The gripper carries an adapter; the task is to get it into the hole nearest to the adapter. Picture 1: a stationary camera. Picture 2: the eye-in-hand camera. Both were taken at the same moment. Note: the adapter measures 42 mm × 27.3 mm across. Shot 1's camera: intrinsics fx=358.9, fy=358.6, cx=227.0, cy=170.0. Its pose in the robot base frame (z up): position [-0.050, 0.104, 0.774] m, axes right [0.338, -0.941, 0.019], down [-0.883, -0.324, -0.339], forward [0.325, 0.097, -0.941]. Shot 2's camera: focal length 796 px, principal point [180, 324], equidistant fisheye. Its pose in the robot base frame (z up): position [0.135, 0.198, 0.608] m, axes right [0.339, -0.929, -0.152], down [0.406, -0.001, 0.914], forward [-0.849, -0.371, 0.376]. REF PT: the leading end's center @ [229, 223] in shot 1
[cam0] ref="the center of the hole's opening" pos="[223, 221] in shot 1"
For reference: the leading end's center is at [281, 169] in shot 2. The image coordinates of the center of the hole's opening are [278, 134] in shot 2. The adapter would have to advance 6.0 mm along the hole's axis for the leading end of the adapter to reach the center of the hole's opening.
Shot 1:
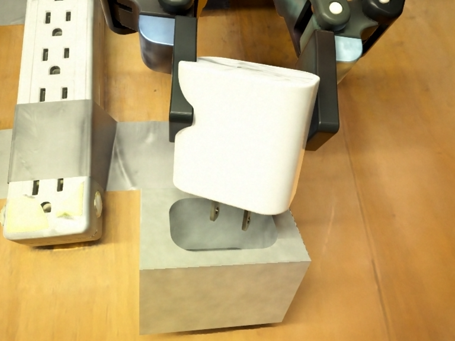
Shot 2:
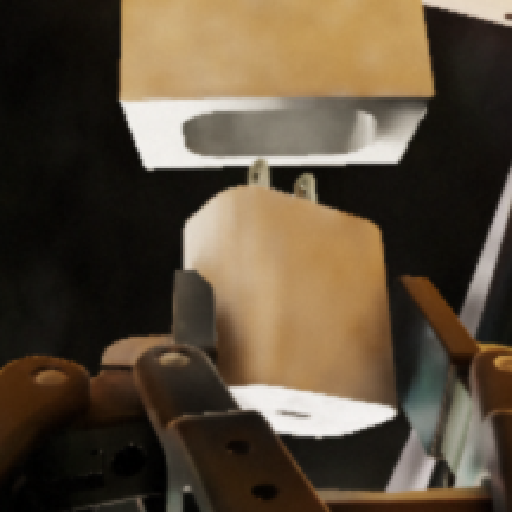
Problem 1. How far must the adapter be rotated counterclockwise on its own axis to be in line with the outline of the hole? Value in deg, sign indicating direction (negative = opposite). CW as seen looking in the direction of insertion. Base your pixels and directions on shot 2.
+33
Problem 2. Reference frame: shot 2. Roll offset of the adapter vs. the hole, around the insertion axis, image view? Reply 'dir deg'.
cw 33
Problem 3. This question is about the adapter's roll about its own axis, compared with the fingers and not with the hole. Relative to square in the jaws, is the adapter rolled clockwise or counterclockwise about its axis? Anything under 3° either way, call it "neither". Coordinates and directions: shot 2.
Clockwise
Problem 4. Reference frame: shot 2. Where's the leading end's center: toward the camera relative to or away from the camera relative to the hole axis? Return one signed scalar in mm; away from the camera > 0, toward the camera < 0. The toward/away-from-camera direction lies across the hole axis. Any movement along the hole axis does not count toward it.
+6
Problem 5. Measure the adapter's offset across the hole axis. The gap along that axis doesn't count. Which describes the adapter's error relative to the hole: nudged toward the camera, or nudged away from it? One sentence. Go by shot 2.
It's nudged away from the camera.
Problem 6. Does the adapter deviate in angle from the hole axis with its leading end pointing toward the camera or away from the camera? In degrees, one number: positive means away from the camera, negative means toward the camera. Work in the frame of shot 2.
+14
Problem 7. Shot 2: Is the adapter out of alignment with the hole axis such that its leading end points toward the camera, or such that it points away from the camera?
Away
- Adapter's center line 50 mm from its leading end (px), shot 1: [246, 93]
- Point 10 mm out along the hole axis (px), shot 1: [227, 204]
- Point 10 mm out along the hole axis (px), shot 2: [280, 176]
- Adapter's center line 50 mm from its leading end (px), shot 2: [291, 378]
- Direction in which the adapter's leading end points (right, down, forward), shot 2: [0.01, -0.93, 0.38]
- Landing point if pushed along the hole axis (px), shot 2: [279, 145]
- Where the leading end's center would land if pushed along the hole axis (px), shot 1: [227, 234]
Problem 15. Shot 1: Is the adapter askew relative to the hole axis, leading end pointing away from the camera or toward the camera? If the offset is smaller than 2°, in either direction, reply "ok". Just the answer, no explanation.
Toward
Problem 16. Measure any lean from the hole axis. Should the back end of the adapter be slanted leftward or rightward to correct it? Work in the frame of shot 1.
It should be slanted rightward.
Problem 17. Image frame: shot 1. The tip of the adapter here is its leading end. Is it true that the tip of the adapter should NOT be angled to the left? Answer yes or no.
no
